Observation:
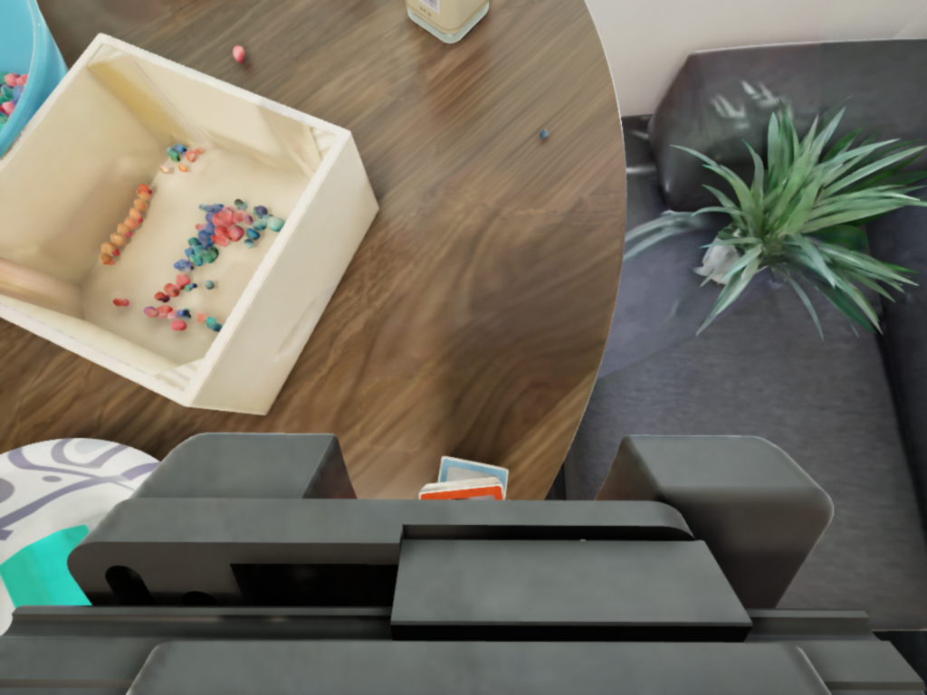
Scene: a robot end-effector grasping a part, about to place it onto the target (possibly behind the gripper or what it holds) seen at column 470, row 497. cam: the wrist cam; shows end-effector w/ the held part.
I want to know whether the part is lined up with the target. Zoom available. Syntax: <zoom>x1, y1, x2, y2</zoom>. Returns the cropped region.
<zoom>360, 420, 580, 640</zoom>
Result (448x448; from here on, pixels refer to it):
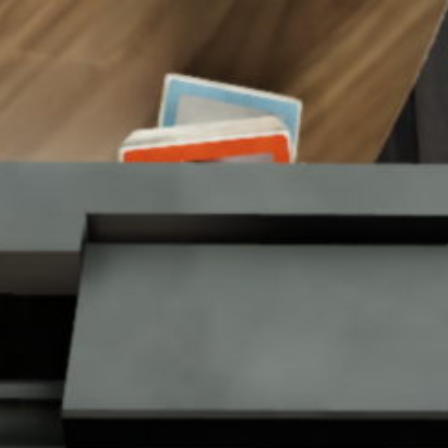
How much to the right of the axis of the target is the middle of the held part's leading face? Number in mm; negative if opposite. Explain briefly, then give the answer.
Leading end at (212, 200), target at (224, 157)
Gap along the axis ≈ 7.0 mm
Pushed straight on, it lands at (212, 194)
Its miss has a component of 12.1 px to the left
Scale that way ≈ 4.81 px/mm
Offset = 12.1 / 4.81 = 2.5 mm
Final answer: -2.5
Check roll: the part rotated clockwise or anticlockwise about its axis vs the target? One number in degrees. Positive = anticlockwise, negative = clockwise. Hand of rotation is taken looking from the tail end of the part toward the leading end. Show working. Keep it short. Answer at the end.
Across its leading end, its midline runs from (138, 209) to (285, 192)
Matched to the target, that would run from (139, 187) to (285, 214)
So it's rolled about 16° anticlockwise
Final answer: +16
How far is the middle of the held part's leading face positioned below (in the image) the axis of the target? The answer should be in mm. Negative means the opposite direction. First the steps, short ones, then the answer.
Leading end at (212, 200), target at (224, 157)
Gap along the axis ≈ 7.0 mm
Pushed straight on, it lands at (212, 194)
Its miss has a component of 36.6 px toward the bottom of the picture
Scale that way ≈ 5.1 px/mm
Offset = 36.6 / 5.1 = 7.2 mm
Final answer: +7.2
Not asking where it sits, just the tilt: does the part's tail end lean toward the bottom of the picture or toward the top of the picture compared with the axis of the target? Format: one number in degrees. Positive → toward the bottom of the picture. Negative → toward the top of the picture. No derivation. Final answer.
+1
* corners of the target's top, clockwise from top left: (169, 77), (302, 102), (282, 241), (144, 215)
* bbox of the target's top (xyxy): [144, 77, 302, 241]
